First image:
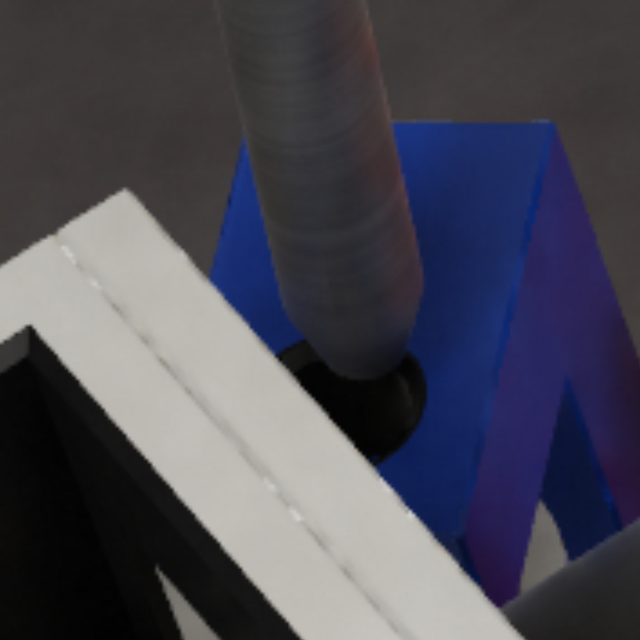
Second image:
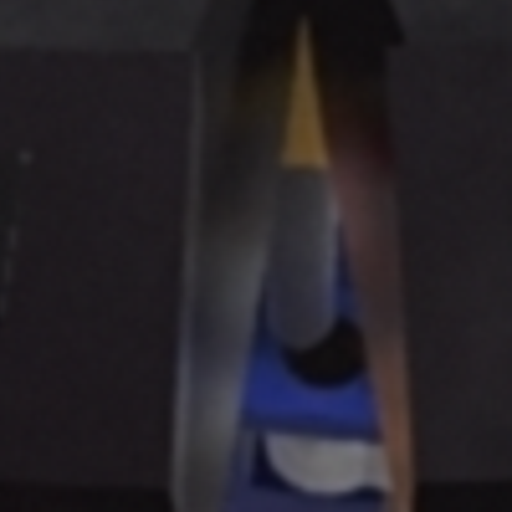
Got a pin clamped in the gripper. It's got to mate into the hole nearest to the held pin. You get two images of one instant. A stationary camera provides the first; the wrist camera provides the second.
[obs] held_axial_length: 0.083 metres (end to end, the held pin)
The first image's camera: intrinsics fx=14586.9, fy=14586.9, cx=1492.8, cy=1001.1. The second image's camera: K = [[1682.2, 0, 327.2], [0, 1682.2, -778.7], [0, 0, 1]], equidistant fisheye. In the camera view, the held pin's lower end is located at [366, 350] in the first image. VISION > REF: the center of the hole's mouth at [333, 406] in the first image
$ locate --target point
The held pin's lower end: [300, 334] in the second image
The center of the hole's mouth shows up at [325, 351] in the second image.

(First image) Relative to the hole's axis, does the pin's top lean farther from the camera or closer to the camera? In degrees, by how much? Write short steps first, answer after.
Leading end at [366, 350]
20 mm back along its center line: [309, 91]
If it were straight, that would be at [268, 88]
The difference has a component of 15.3 px closer to the camera
At about 15.53 px/mm, that's 15.3 / 15.53 = 1.0 mm
Its top leans asin(1.0 / 20) = 3° that way, so its leading end points farther from the camera
Final answer: 3 degrees closer

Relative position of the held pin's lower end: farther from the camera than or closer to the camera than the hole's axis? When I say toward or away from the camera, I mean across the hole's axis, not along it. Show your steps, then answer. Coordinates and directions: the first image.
The first image: leading end at [366, 350], hole at [333, 406]
The second image: leading end at [300, 334], hole at [325, 351]
Let g be the gap along the axis, d the offset away from the first image's camera, and s the offset to the right in the first image
s ≈ 2.5 mm
In the first image it looks 2.0 mm out along the axis: 0.66 g + 0.75 d = 2.0
In the second image it looks -2.6 mm across the axis (right is positive): -0.95 d - 0.3 s = -2.6
Solving: g = 0.8 mm, d = 1.9 mm
Final answer: farther

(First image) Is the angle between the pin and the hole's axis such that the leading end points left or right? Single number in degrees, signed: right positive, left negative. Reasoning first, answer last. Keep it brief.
Leading end at [366, 350]
20 mm back along its center line: [309, 91]
If it were straight, that would be at [268, 88]
The difference has a component of 37.6 px right
At about 21.03 px/mm, that's 37.6 / 21.03 = 1.8 mm
Its top leans asin(1.8 / 20) = 5° that way, so its leading end points left
Final answer: -5

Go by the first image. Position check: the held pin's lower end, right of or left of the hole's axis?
right
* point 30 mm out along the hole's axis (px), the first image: [183, 12]
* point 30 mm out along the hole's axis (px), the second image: [321, 258]
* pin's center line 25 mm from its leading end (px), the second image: [299, 234]
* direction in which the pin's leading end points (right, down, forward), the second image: [-0.01, 0.88, 0.47]
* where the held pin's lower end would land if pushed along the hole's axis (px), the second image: [301, 337]
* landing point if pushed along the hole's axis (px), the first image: [370, 361]
